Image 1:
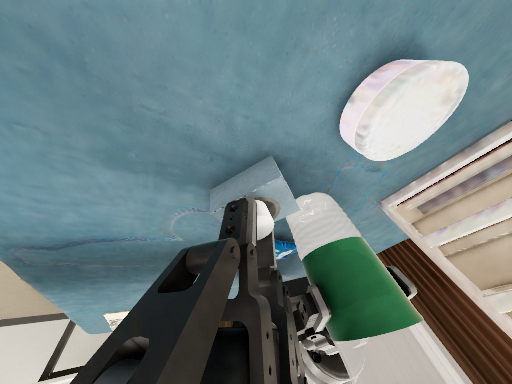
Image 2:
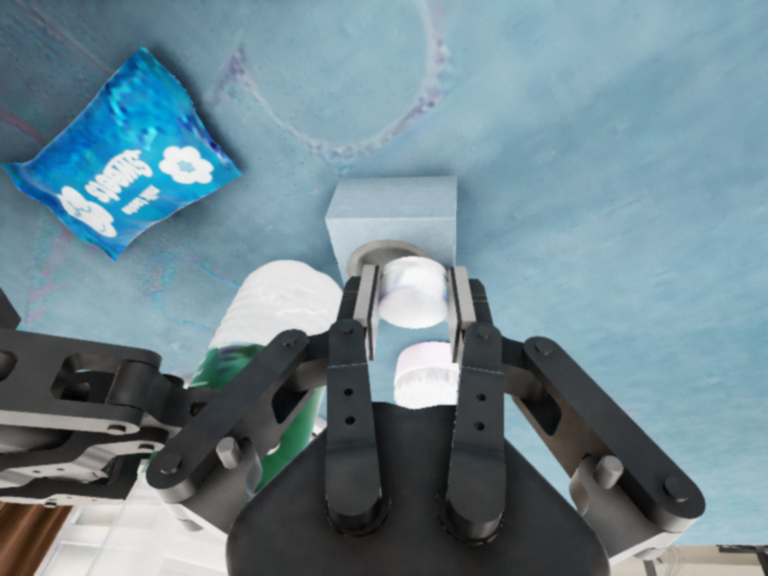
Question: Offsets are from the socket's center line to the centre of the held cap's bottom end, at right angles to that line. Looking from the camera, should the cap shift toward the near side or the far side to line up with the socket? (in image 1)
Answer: Far side

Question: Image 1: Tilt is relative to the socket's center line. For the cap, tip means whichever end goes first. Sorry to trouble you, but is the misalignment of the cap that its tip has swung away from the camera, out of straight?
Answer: Yes

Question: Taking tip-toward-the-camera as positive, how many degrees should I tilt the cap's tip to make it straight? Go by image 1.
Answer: 5 degrees

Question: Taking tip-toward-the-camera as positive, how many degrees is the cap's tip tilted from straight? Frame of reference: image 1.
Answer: -5 degrees

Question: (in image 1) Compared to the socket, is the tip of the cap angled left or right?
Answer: Left.

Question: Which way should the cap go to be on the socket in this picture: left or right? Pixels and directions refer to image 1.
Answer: right

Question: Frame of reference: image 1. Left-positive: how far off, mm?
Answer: 6 mm
